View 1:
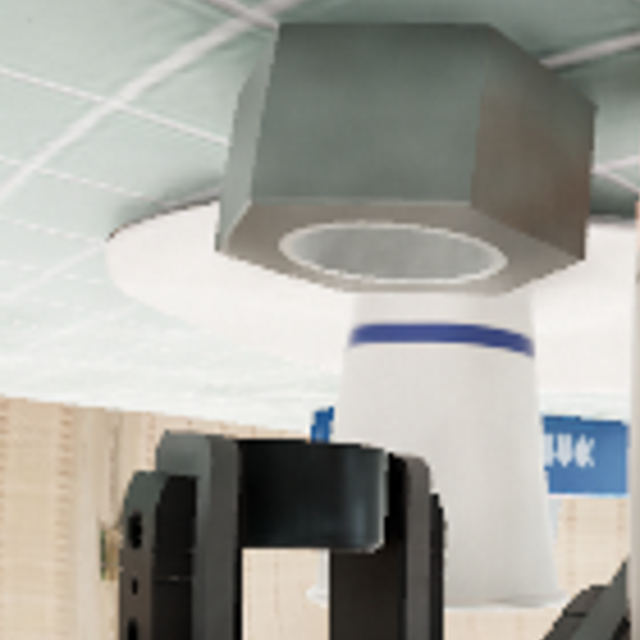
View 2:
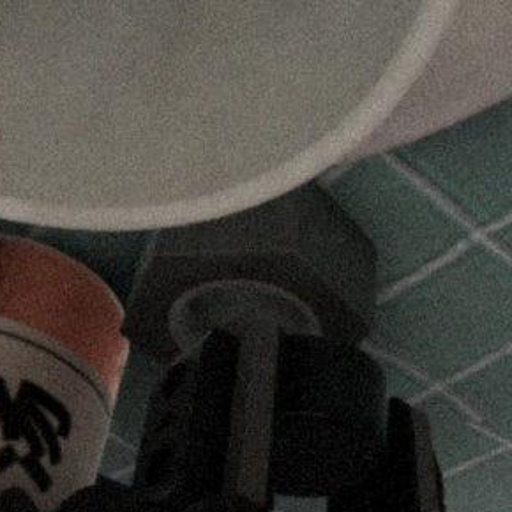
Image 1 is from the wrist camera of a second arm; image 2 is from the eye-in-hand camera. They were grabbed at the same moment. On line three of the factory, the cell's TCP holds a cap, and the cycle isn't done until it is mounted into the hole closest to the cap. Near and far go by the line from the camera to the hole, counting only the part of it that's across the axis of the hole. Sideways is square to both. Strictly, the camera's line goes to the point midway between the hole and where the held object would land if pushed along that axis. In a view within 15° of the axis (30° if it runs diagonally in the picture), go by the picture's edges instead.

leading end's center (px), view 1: (296, 445)
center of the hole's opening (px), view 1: (392, 256)
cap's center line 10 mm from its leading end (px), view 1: (295, 507)
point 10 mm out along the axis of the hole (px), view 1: (387, 322)
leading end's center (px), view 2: (307, 384)
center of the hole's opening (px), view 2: (245, 331)
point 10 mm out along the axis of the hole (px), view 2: (239, 366)
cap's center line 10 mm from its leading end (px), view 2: (303, 429)
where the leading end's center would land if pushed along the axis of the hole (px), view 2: (316, 278)
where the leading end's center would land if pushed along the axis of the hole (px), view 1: (308, 280)

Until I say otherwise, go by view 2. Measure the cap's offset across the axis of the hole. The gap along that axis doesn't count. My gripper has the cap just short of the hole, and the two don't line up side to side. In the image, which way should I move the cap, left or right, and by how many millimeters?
Left, 14.2 mm

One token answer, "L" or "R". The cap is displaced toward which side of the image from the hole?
R

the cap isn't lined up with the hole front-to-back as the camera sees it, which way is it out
forward, toward the camera

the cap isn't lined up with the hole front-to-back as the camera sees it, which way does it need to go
back, away from the camera
